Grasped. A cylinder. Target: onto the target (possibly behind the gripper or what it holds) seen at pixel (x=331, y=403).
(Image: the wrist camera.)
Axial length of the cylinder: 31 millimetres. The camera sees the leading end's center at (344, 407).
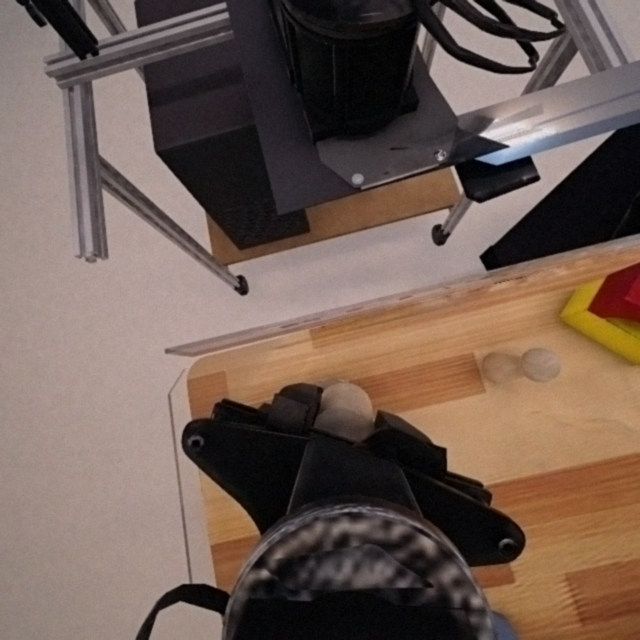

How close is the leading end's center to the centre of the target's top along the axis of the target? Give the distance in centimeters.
Hard to tell when looking along the axis: probably 0 to 1.9 cm. A side view would help.
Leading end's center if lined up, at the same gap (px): (330, 405)
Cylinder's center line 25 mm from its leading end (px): (342, 430)
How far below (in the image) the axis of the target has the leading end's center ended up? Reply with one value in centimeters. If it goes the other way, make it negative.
0.1
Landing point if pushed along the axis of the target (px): (345, 405)
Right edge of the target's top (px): (356, 403)
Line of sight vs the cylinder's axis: 25°
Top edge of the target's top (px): (331, 378)
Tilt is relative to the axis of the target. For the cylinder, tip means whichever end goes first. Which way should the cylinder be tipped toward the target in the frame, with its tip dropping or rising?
dropping
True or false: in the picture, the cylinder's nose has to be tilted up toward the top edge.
False
